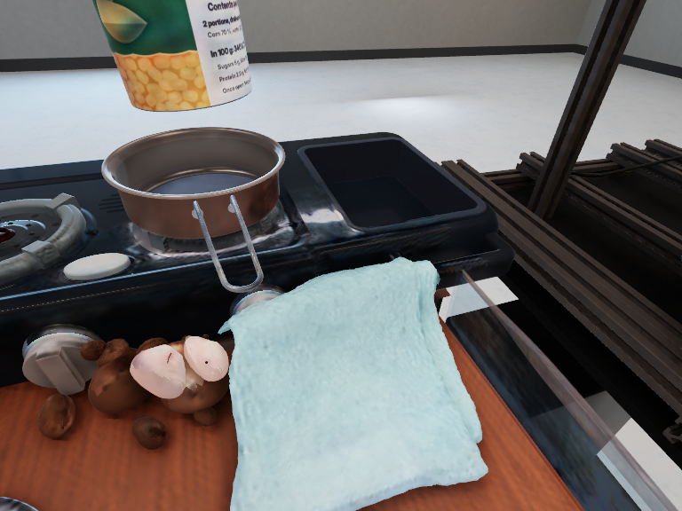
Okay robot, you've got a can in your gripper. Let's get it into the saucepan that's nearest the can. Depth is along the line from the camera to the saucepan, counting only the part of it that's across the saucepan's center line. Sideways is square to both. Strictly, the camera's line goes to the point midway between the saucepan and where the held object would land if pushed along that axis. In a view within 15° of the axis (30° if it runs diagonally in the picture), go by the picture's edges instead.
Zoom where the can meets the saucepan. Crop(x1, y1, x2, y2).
crop(60, 0, 400, 340)
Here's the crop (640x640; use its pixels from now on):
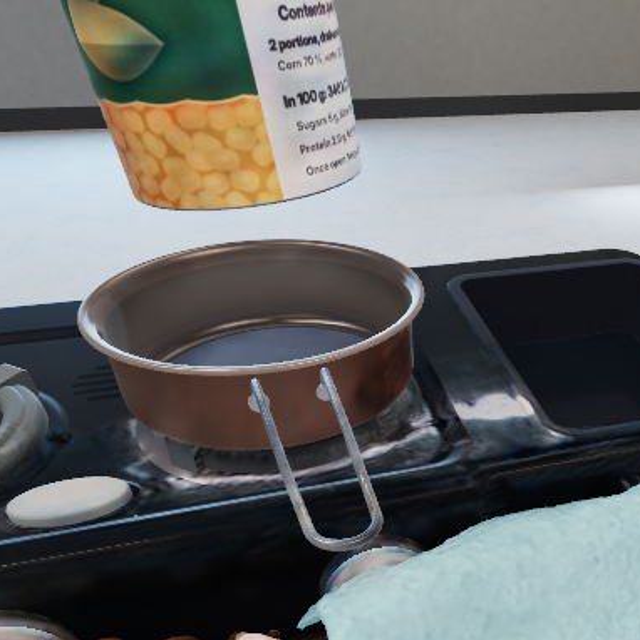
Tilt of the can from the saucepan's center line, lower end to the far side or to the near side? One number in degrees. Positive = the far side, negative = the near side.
-2
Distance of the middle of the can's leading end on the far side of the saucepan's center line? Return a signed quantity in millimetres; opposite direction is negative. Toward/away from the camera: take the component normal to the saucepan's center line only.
19.3
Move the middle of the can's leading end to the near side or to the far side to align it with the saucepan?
near side
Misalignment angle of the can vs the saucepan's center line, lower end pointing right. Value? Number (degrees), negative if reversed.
4
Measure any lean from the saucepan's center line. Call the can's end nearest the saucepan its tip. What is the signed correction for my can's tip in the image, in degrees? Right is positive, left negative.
-4°
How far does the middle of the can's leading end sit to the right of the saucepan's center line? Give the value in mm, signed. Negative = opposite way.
3.7
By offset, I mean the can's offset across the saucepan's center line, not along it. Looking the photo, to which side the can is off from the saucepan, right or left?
Right
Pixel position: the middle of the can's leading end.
[252, 177]
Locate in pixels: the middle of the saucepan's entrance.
[262, 294]
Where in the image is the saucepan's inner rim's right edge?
[411, 278]
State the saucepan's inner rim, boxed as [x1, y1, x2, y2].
[94, 241, 414, 367]
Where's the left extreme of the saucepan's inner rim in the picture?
[93, 311]
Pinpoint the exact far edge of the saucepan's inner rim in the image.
[252, 243]
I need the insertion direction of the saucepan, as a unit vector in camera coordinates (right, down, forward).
[-0.03, 0.79, 0.61]
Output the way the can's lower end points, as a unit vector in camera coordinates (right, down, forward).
[0.04, 0.80, 0.60]
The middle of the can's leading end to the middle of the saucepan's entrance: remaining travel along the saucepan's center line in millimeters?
28.2 mm
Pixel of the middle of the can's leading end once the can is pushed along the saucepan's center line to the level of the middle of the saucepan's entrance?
[270, 269]
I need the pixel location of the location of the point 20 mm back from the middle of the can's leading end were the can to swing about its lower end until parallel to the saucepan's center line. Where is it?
[237, 103]
